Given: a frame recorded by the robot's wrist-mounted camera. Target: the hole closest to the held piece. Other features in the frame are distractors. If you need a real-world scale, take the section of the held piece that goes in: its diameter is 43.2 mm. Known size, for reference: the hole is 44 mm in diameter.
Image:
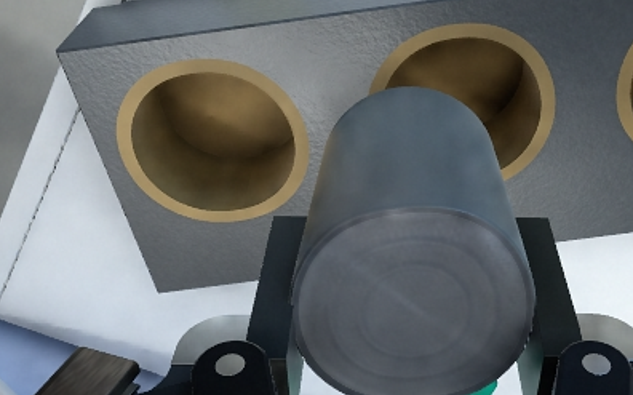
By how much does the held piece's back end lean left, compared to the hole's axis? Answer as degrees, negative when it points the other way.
0
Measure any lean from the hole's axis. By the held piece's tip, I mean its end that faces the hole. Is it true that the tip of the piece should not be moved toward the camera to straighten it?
No
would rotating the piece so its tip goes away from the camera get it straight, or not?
no
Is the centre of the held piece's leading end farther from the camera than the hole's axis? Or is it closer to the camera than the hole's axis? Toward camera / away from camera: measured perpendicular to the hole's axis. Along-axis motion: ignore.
farther
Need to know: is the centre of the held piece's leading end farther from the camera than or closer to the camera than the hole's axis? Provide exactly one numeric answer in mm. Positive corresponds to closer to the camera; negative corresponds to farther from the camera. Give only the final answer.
-1.1
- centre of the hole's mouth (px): (461,112)
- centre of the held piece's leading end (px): (409,167)
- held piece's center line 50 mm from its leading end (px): (412,278)
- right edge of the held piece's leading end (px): (494,156)
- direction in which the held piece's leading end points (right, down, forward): [-0.03, -0.45, 0.89]
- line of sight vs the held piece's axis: 25°
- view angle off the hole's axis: 28°
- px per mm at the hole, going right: 3.7
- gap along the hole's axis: 22.7 mm
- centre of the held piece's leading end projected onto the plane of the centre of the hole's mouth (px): (406,123)
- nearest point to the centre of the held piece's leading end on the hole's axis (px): (469,155)
